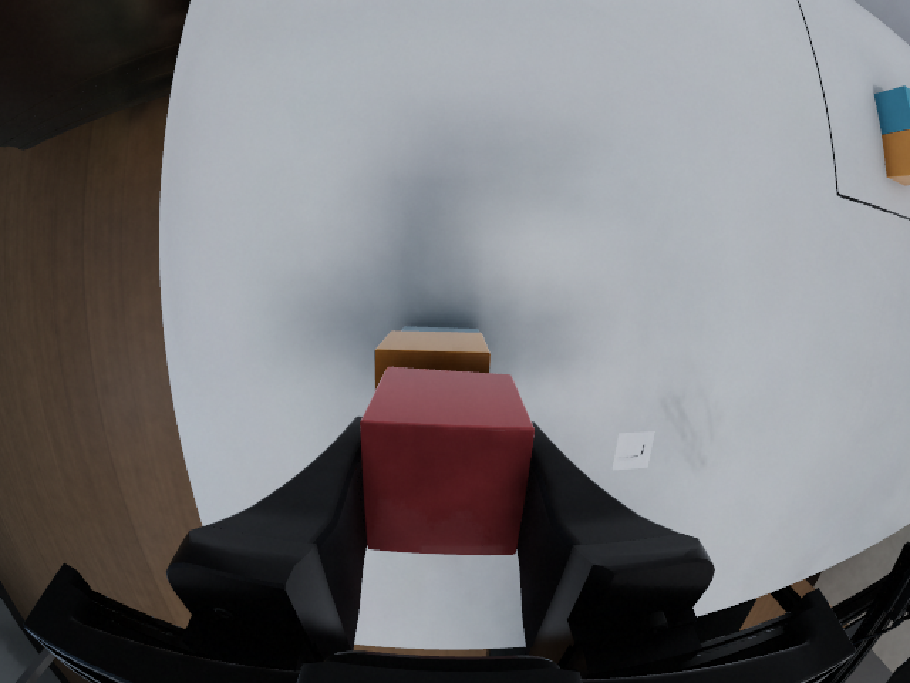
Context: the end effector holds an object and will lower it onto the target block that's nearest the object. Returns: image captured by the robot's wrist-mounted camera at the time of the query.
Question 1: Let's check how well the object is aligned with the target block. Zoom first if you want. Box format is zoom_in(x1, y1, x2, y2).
zoom_in(300, 280, 570, 550)
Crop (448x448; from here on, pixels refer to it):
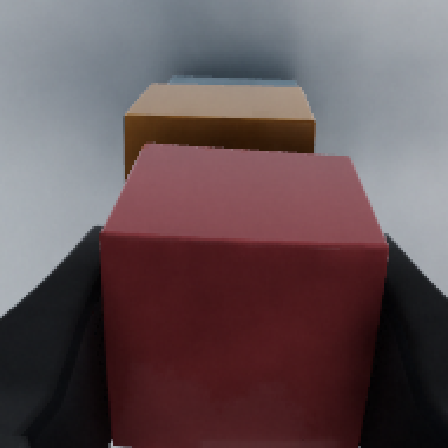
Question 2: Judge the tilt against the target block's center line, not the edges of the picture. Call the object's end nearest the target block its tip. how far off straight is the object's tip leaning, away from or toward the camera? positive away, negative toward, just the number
-3°
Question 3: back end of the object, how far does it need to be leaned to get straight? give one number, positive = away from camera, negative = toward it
-3°
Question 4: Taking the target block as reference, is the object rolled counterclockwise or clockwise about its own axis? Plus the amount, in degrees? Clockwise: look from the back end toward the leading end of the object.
1° clockwise
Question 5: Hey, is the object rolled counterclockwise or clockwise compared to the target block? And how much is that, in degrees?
1° clockwise
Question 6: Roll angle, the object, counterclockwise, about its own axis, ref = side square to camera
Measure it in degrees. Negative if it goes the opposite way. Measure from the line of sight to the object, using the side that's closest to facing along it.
-1
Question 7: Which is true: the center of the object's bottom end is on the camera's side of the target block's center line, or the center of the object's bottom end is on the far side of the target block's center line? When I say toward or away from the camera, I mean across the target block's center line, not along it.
Far side
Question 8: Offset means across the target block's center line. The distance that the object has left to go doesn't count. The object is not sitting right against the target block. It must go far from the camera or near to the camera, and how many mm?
Near to the camera, by 3.1 mm.
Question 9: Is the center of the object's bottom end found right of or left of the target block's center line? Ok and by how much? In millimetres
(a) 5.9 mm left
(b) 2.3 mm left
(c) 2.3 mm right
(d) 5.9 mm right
d
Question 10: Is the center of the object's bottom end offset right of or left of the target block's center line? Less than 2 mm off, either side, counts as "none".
Right
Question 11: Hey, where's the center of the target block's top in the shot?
(217, 209)
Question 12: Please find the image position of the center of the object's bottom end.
(243, 243)
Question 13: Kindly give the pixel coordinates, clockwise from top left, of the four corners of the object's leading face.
(142, 142), (351, 151), (332, 329), (145, 321)
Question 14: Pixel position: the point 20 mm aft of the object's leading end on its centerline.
(242, 292)
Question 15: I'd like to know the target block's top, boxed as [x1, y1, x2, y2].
[121, 113, 317, 295]
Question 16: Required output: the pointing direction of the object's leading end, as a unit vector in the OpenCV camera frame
[-0.01, -0.24, 0.97]
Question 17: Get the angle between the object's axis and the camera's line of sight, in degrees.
26
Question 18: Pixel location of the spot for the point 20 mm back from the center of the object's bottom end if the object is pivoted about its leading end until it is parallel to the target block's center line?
(242, 287)
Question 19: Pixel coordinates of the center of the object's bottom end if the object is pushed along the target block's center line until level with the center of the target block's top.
(243, 224)
